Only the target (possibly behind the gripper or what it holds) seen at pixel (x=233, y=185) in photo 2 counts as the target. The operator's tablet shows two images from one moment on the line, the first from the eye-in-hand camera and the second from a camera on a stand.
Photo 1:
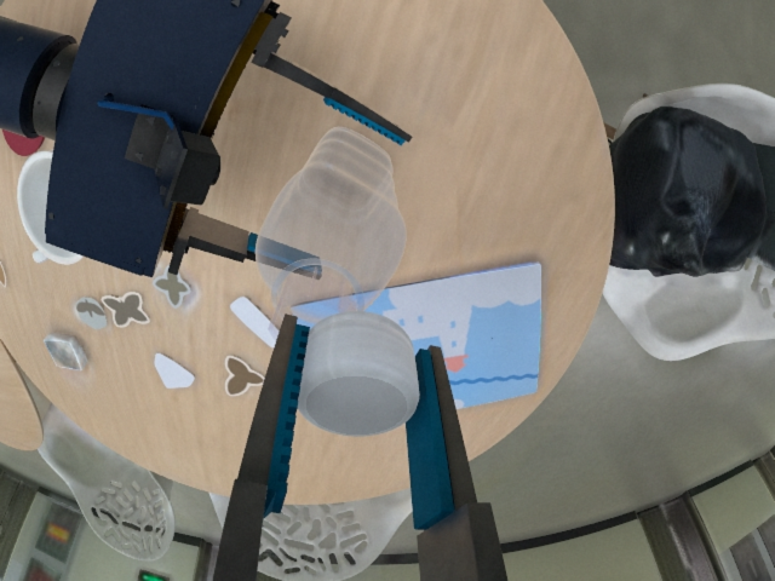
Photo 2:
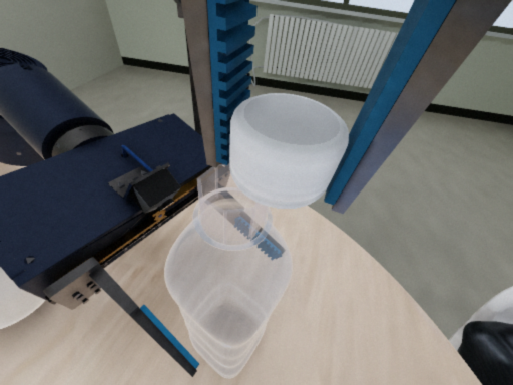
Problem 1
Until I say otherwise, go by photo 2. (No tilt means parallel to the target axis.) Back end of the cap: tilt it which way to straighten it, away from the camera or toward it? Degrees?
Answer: Away from the camera, 3°
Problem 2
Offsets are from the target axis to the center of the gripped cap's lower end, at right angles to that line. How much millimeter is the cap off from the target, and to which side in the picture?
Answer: 15.0 mm to the right
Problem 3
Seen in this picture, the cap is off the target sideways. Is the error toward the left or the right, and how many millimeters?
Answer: Toward the right, 15.0 mm
